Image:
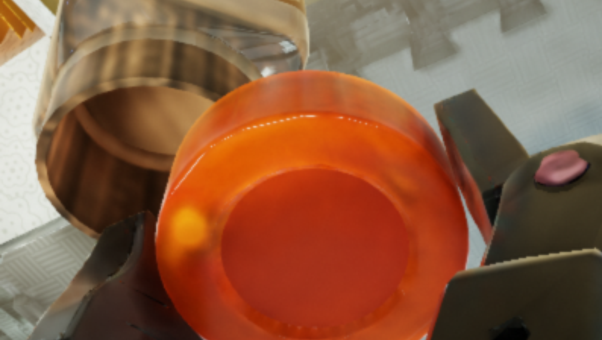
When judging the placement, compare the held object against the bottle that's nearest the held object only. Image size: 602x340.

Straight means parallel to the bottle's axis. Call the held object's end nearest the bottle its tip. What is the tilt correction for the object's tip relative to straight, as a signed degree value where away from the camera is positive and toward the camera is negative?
-14°
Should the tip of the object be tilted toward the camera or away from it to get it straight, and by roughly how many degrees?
Toward the camera, 14°
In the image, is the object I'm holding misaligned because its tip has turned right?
Yes
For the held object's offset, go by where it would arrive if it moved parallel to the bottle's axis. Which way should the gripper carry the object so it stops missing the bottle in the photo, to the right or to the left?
It should carry it to the left.
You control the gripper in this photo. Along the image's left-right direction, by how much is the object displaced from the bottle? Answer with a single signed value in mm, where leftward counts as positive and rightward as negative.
-24.5 mm
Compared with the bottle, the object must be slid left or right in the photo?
Left
